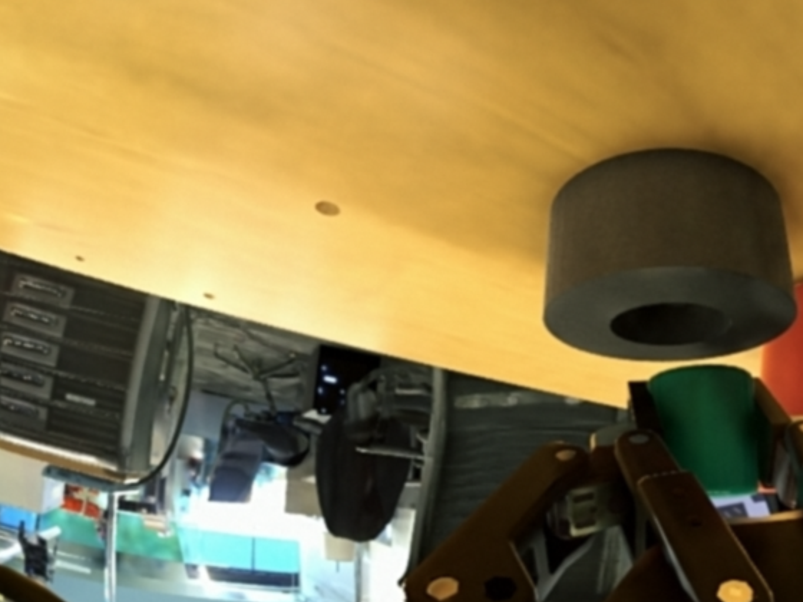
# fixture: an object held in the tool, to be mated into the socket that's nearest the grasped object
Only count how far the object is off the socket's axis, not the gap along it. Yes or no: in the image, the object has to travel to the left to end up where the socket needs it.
Yes

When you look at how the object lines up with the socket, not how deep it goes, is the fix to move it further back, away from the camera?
No

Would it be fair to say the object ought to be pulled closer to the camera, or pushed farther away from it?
pulled

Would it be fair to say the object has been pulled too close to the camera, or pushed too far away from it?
pushed
